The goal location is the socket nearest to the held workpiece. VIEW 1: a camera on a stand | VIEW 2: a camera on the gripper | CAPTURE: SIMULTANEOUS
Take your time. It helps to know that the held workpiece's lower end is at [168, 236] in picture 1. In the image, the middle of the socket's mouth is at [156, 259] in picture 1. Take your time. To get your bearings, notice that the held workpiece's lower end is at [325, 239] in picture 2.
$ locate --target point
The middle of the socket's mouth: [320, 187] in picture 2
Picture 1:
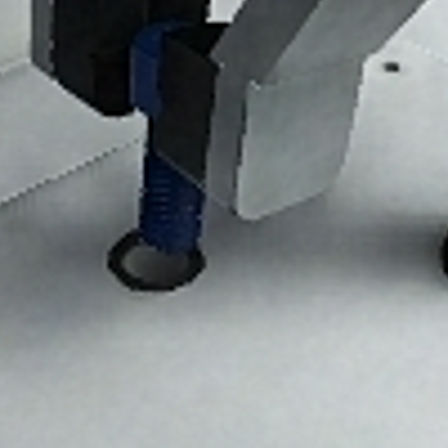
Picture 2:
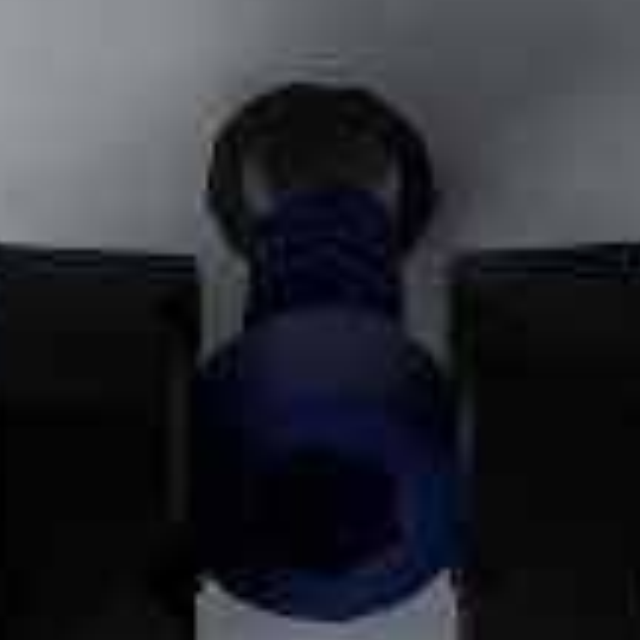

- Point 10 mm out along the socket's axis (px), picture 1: [154, 199]
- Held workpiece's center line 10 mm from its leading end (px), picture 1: [175, 173]
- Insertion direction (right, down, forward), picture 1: [0.04, 0.77, 0.64]
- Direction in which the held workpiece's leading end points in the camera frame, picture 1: [-0.05, 0.81, 0.58]
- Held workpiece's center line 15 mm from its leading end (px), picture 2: [323, 367]
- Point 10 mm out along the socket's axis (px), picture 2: [317, 243]
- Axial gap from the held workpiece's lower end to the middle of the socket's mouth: 2 mm
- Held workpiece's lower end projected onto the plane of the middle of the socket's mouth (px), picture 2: [326, 226]
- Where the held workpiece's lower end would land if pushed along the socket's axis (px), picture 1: [169, 250]

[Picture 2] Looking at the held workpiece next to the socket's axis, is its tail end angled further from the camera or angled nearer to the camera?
Further

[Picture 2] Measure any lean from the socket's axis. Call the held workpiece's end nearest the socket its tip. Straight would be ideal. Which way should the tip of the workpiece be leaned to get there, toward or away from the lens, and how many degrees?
Away from the lens, 7°

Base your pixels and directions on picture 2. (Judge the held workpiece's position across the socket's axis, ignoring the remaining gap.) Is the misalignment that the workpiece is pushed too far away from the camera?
Yes

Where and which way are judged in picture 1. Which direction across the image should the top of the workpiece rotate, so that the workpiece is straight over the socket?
Left

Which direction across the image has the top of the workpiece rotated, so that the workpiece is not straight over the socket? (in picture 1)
Right
